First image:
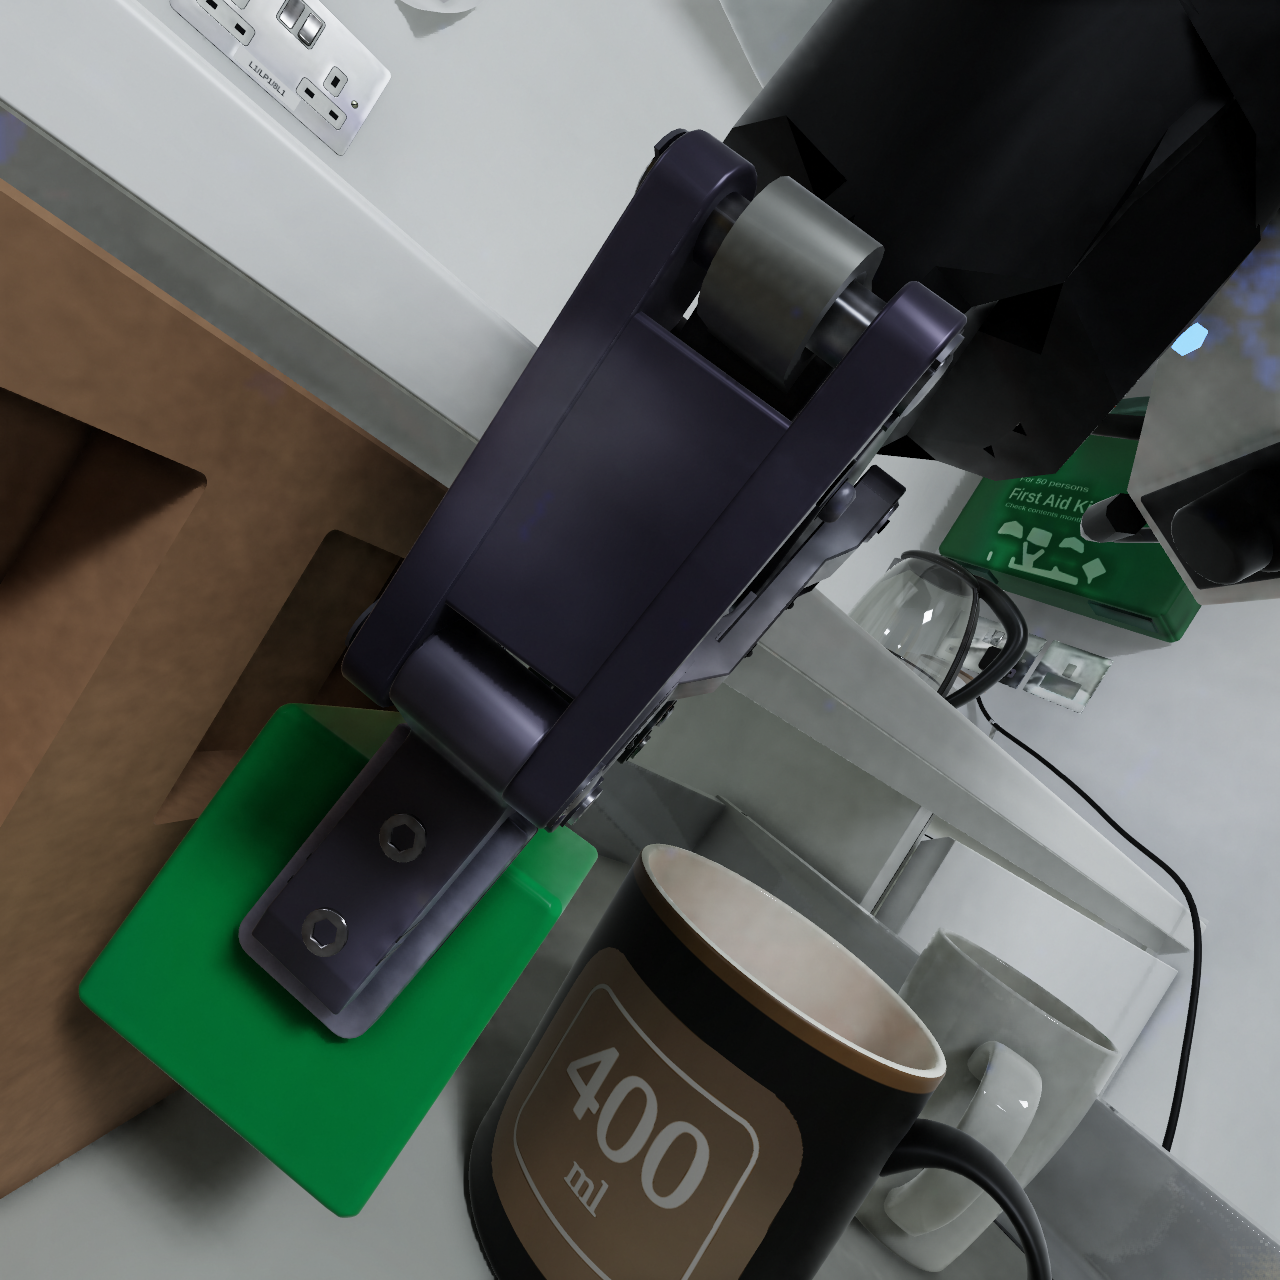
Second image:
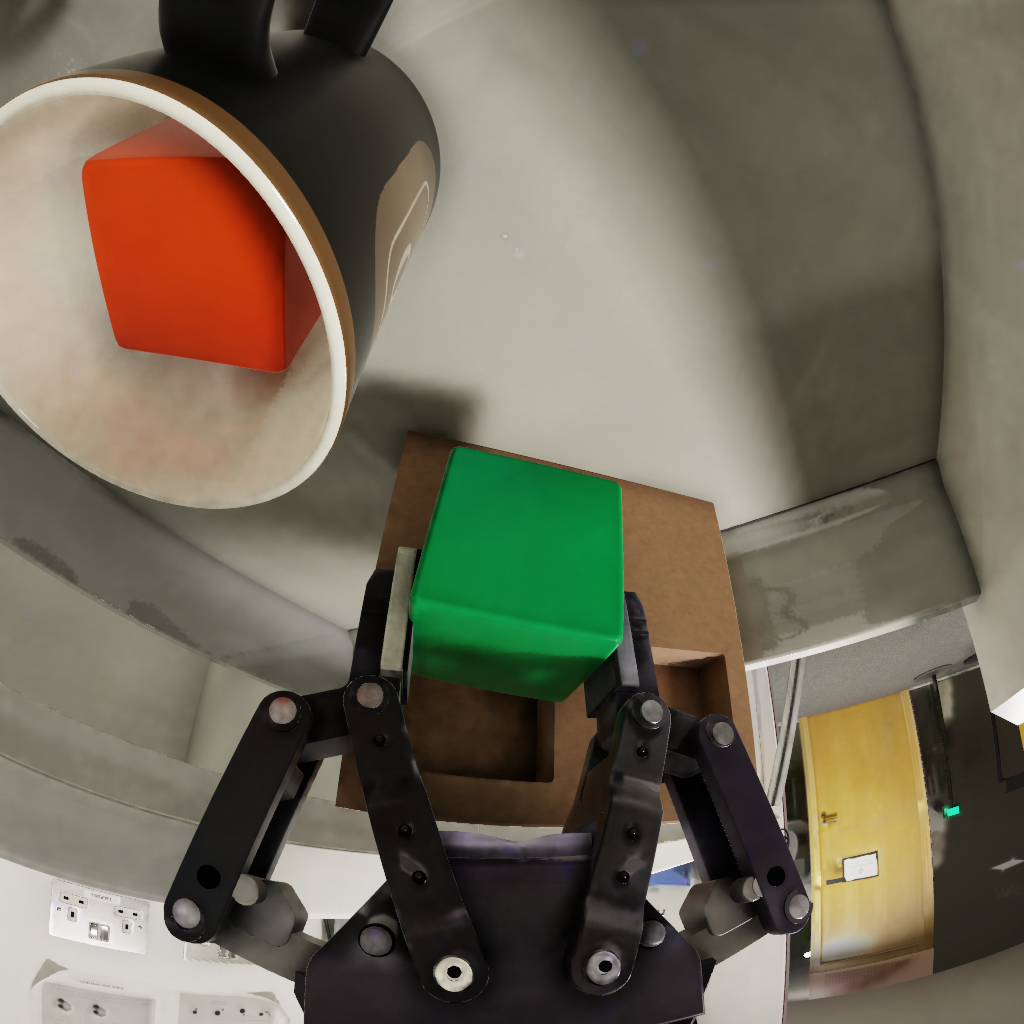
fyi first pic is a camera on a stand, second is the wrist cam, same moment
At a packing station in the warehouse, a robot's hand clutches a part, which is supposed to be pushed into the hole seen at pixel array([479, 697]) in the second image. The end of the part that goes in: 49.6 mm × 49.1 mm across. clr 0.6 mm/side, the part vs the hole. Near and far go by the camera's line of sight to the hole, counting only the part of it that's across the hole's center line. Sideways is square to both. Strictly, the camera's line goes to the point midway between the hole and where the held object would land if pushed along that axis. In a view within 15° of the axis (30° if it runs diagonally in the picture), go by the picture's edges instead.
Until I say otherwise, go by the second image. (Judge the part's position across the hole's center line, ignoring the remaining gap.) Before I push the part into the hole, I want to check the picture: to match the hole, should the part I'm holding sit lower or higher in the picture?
lower

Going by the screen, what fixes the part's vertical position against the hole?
Bring it lower
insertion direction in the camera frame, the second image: [-0.28, 0.56, 0.78]
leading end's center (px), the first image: (269, 823)
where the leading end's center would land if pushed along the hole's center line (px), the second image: (494, 624)
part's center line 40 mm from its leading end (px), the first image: (454, 964)

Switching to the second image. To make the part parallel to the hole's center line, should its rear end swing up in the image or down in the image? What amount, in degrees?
down, 2 deg

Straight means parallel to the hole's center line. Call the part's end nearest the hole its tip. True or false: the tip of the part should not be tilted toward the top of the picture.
False
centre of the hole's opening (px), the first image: (339, 685)
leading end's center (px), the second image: (497, 620)
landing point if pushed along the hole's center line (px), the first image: (251, 809)
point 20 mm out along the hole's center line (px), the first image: (426, 746)
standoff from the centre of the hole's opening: 4.2 mm
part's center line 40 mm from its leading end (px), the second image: (521, 554)
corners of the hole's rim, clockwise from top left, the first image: (331, 527), (472, 587), (346, 792), (147, 826)

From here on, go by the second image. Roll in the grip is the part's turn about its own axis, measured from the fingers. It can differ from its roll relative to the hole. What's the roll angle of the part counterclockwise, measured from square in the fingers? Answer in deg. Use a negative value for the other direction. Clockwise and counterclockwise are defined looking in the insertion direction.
-7
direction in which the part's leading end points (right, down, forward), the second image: [-0.18, 0.60, 0.78]

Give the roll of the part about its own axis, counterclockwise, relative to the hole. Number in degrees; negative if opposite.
-5
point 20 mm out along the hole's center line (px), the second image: (494, 680)

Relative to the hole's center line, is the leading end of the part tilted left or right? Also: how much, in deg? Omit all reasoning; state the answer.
right, 6 deg

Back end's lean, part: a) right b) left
b
